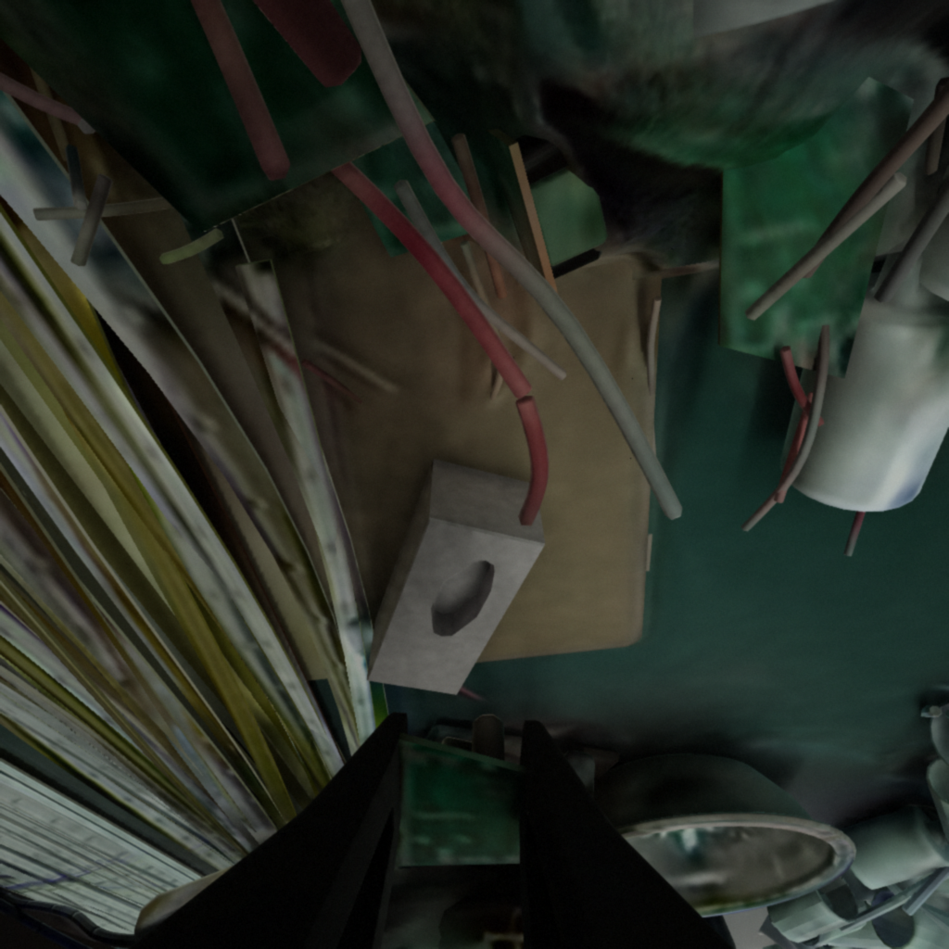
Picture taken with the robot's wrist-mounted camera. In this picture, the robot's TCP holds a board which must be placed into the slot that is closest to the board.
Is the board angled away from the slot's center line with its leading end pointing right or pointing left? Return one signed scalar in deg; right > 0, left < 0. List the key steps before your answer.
Leading end at (462, 756)
10 mm back along its center line: (463, 810)
If it were straight, that would be at (462, 813)
The difference has a component of 0.6 px right
At about 5.6 px/mm, that's 0.6 / 5.6 = 0.1 mm
Its back end leans asin(0.1 / 10) = 1° that way, so its leading end points left
So: -1
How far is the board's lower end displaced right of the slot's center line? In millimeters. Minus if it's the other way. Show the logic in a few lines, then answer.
Leading end at (462, 756), slot at (460, 600)
Gap along the axis ≈ 37.7 mm
Pushed straight in, it lands at (462, 599)
Its miss has a component of 2.5 px right
Scale that way ≈ 4.07 px/mm
Offset = 2.5 / 4.07 = 0.6 mm
So: 0.6
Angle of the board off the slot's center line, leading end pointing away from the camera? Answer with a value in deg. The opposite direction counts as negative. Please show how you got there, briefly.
If it were straight, the board would be seen about 66° from end-on
It's seen about 58° from end-on
Its back end leans 66 - 58 = 8° closer to the camera, so its leading end points farther from the camera
So: 8
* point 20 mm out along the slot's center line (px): (459, 674)
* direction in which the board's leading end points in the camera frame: [-0.03, -0.51, 0.86]
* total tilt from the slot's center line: 8°
